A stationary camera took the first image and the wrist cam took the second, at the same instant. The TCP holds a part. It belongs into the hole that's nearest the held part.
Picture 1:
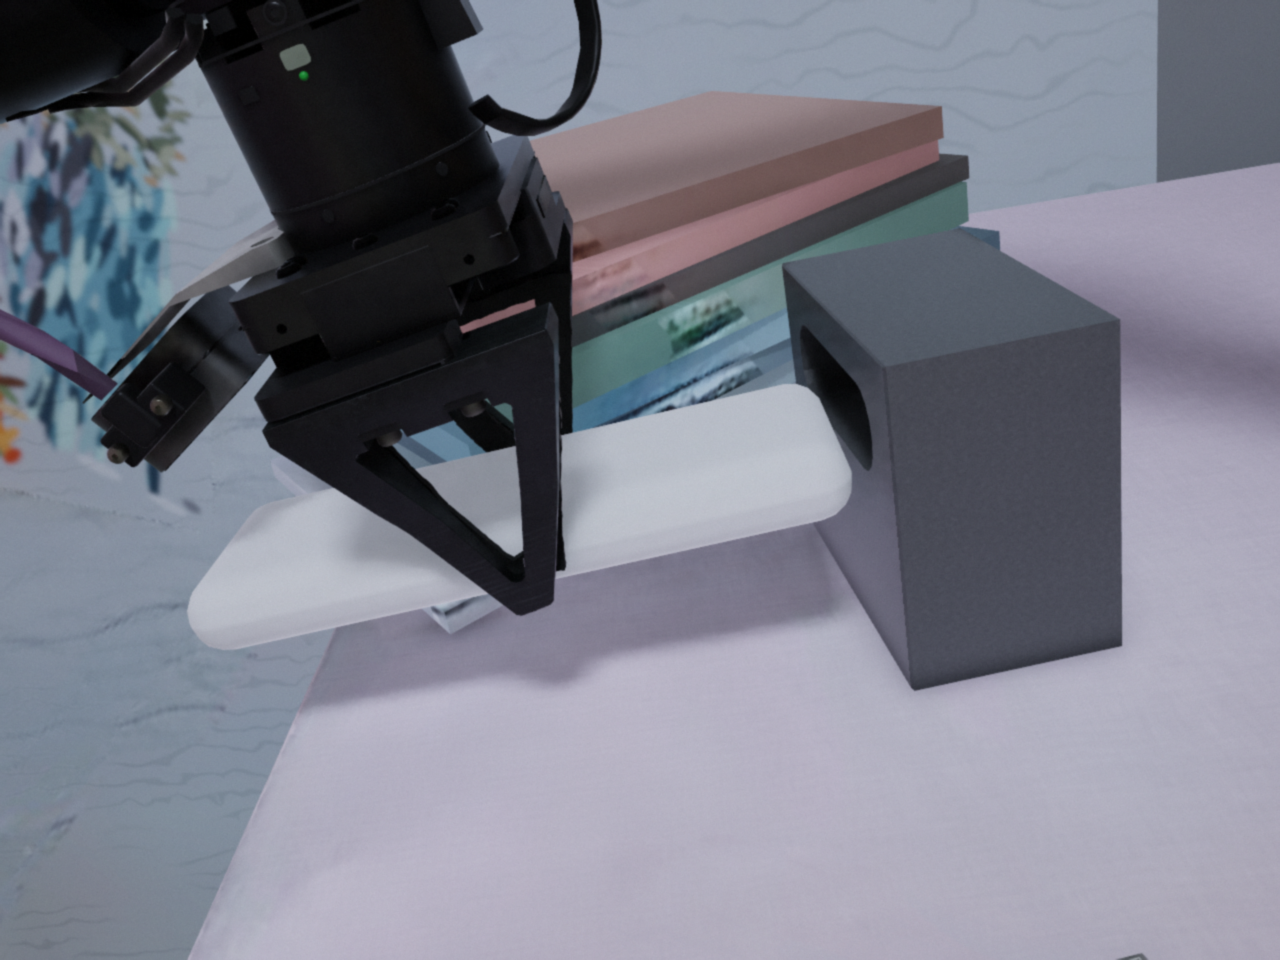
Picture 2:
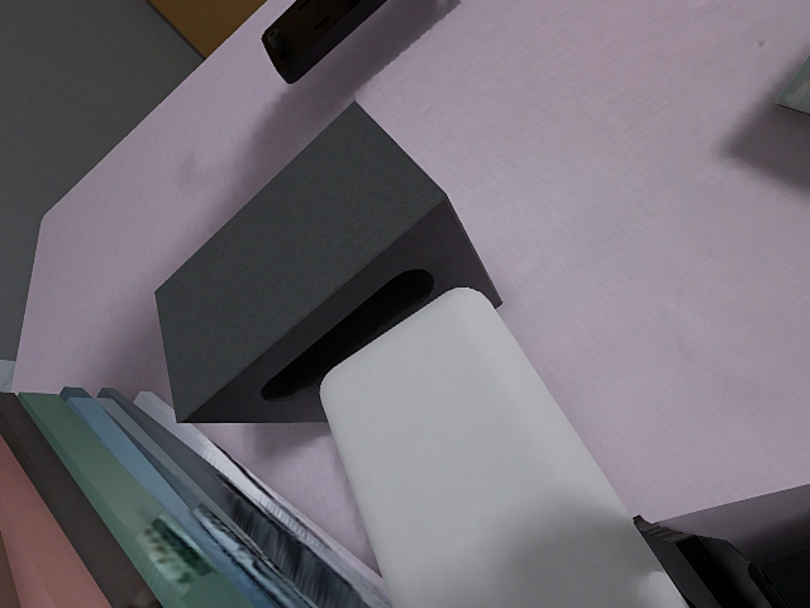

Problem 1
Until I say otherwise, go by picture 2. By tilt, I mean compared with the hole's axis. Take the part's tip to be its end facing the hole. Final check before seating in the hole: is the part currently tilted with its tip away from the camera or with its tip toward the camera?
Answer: It is tilted with its tip 6° toward the camera.
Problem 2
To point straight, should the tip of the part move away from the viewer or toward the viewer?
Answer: away
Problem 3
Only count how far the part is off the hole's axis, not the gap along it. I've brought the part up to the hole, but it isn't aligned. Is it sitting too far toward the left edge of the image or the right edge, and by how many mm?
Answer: The right edge, 14.5 mm
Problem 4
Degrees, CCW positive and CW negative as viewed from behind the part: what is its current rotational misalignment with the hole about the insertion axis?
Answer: 3°
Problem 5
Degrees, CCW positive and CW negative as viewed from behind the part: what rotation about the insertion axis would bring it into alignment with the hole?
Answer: -3°
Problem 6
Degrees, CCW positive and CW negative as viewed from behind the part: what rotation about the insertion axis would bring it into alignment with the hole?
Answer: -3°
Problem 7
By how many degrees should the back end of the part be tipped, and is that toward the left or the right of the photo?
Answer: 5°, toward the right.
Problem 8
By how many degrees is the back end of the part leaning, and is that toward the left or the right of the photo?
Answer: 5°, toward the left.
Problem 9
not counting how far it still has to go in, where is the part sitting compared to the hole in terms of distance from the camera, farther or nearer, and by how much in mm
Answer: farther, 4.1 mm
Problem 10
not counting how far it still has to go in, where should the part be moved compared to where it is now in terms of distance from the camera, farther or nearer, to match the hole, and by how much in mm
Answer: nearer, 4.1 mm
